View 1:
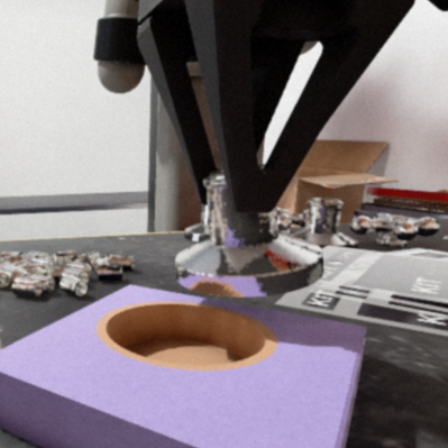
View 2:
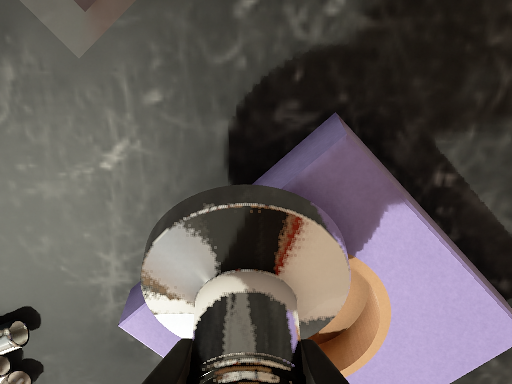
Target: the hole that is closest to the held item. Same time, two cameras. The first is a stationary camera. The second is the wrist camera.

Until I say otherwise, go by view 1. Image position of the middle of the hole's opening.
(182, 329)
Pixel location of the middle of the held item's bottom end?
(245, 271)
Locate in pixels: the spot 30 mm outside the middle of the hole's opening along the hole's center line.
(185, 251)
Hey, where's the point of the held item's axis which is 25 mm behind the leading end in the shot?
(241, 213)
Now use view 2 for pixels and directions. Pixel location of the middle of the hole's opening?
(296, 323)
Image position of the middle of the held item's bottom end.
(246, 267)
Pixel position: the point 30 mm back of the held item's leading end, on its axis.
(245, 359)
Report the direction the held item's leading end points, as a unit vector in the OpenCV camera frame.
[-0.02, -0.58, 0.82]
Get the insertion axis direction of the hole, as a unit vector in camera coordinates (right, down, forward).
[-0.01, -0.45, 0.89]
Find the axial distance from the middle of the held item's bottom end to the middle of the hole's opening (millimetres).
15.9 mm
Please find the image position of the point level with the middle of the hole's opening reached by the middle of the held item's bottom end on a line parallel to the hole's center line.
(246, 236)
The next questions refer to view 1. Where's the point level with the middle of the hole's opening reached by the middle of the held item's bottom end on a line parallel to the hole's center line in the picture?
(242, 307)
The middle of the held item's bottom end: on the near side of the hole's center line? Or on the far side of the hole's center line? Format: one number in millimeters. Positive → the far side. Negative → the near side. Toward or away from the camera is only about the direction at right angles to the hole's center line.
31.7
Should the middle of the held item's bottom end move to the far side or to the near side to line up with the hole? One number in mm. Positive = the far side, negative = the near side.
-31.7
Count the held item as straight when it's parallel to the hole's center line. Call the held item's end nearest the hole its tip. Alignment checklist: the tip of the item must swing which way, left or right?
left
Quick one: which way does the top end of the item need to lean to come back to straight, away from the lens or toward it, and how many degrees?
Away from the lens, 4°
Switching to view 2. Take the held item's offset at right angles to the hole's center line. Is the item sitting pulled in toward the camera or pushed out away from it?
Pulled in toward the camera, 36.0 mm.
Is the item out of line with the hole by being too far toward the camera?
Yes
